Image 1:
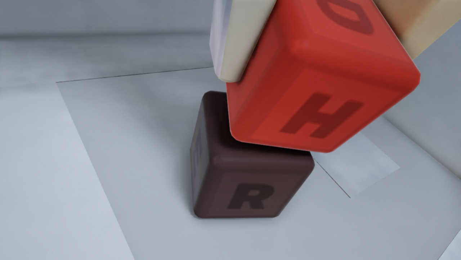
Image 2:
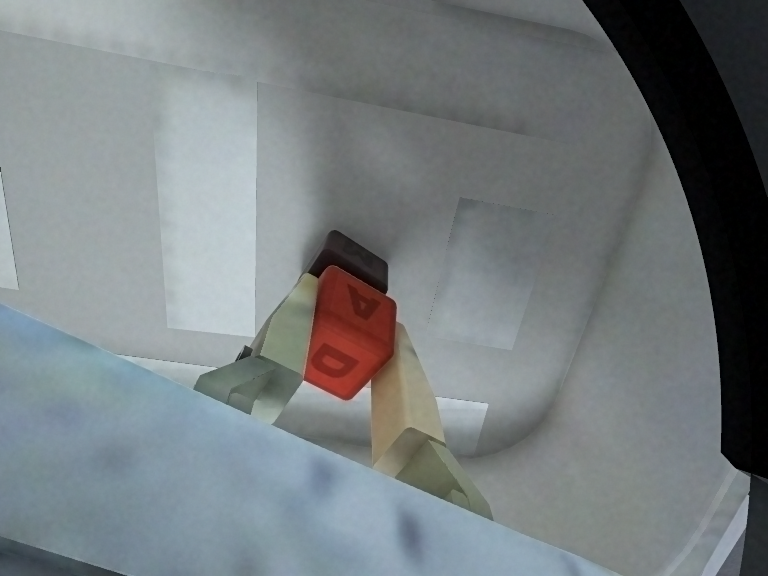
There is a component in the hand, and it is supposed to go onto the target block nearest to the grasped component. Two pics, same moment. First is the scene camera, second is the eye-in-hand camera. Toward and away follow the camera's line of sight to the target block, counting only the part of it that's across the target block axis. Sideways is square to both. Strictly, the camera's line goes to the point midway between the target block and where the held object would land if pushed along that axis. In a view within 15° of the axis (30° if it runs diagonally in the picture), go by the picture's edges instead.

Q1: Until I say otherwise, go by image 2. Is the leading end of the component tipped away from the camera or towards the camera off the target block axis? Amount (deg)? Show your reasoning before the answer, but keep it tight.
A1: If it were straight, the component would be seen about 26° from end-on
It's seen about 38° from end-on
Its back end leans 38 - 26 = 12° away from the camera, so its leading end points towards the camera
Answer: towards, 12°
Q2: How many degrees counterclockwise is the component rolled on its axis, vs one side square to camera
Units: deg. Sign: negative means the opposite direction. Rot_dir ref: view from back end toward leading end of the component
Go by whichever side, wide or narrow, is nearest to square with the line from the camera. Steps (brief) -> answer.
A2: Across its leading end, its midline runs from (311, 288) to (376, 324)
Square to the camera, that would run from (306, 299) to (382, 314)
So it's rolled about 23° clockwise
Answer: -23
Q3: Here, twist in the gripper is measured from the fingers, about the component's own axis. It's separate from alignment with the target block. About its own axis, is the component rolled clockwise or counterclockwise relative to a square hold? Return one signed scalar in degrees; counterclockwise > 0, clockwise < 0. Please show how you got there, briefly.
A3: Across its leading end, its midline runs from (311, 288) to (376, 324)
Square in the fingers, that would run from (310, 288) to (376, 324)
So it's rolled about 1° clockwise
Answer: -1
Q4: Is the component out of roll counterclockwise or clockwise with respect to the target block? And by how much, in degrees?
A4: clockwise, 1°
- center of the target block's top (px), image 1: (257, 122)
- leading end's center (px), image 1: (273, 105)
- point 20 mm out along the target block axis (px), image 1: (280, 71)
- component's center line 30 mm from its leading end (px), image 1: (333, 28)
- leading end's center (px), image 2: (344, 306)
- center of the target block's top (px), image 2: (337, 299)
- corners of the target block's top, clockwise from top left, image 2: (324, 251), (387, 290), (348, 343), (287, 307)
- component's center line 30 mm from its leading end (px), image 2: (335, 354)
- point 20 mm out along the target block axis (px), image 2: (331, 320)
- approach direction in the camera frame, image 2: [0.01, -0.40, 0.92]
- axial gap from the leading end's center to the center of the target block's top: 6.3 mm
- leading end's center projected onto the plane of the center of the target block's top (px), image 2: (345, 300)
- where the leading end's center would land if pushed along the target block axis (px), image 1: (266, 120)
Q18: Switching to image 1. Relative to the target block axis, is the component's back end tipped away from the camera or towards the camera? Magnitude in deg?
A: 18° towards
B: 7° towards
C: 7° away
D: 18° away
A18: B
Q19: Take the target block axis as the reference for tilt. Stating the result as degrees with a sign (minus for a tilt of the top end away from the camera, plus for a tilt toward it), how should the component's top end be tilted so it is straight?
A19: -7°
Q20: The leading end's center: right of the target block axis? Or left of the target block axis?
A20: right
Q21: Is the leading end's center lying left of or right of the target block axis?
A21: right
